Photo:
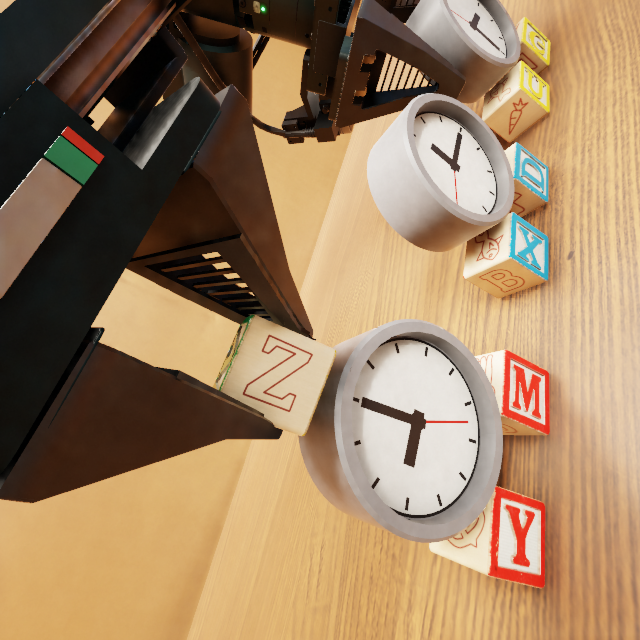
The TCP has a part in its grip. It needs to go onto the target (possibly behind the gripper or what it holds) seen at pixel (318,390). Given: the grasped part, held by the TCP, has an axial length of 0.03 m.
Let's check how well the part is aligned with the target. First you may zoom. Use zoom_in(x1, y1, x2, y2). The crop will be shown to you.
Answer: zoom_in(190, 320, 360, 490)
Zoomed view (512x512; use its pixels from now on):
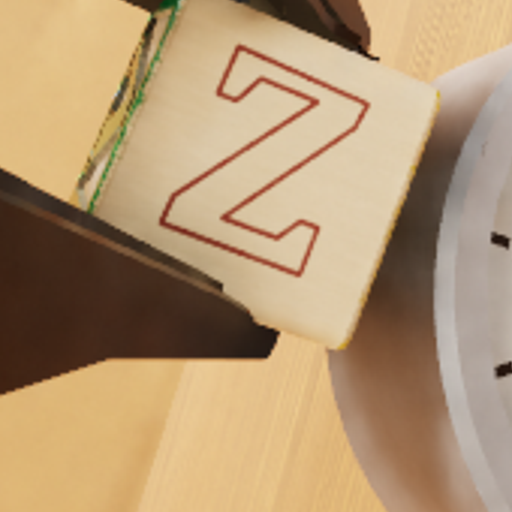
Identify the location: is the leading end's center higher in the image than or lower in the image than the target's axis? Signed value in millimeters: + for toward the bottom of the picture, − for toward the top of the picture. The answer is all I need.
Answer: 0
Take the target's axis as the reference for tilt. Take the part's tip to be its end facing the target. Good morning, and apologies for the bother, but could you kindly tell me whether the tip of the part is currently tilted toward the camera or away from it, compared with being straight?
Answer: Toward
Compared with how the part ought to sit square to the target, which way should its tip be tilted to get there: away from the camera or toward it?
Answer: Away from the camera
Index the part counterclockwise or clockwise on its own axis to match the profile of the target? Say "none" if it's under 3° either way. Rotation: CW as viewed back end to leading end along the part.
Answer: counterclockwise
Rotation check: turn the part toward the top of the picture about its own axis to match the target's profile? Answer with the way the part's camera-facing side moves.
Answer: yes
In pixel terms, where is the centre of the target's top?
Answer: (385, 210)
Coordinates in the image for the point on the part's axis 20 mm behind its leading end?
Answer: (202, 141)
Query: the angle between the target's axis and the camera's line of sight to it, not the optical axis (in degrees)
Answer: 67°
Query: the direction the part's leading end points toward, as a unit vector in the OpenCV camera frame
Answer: [0.88, 0.40, 0.27]
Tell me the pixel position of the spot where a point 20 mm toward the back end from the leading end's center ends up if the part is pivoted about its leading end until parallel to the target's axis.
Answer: (203, 143)
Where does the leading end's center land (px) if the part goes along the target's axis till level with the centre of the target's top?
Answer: (386, 213)
